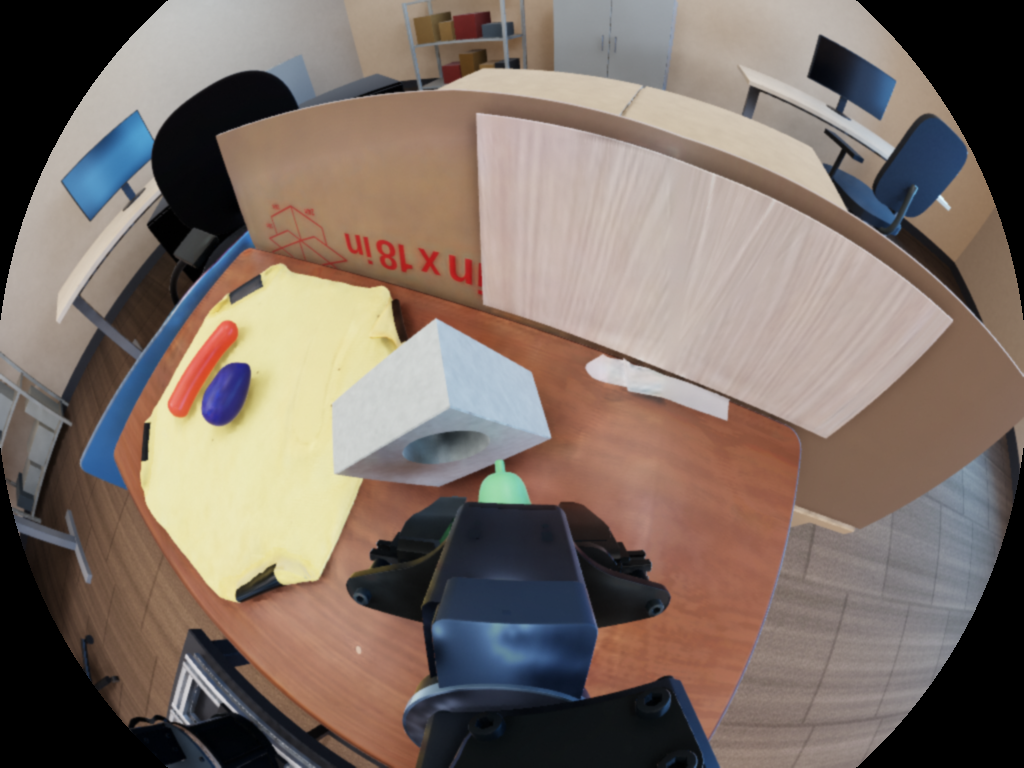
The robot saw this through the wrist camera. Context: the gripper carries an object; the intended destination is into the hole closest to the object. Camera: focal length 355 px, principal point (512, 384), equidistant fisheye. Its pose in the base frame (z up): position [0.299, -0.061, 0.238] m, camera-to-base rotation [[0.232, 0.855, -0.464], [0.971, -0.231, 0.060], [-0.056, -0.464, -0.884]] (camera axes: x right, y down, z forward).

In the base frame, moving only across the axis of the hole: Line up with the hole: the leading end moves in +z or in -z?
+z
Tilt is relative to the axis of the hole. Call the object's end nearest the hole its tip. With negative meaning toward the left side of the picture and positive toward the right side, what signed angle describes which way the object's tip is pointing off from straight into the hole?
+7°
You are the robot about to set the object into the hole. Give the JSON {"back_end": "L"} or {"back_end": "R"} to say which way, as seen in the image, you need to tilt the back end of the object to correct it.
{"back_end": "R"}
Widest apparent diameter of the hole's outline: 88 px
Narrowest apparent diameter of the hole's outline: 30 px
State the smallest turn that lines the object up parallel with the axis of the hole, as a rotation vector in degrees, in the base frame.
[0, 2, 7]
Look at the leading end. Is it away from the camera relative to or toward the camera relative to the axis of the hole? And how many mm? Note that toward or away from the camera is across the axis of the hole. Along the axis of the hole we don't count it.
Away, 4 mm
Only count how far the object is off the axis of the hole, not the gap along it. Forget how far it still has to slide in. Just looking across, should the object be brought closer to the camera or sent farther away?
closer
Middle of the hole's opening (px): (446, 448)
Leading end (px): (499, 460)
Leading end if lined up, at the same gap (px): (449, 468)
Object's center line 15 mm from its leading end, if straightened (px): (506, 491)
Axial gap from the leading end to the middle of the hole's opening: 9 mm
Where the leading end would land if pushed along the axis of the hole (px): (494, 442)
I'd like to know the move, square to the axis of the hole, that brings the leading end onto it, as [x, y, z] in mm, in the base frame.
[0.0, -22.0, 5.9]
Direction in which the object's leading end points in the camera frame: [-0.11, -0.86, 0.50]
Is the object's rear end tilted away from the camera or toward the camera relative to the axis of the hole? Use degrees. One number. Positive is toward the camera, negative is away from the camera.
1
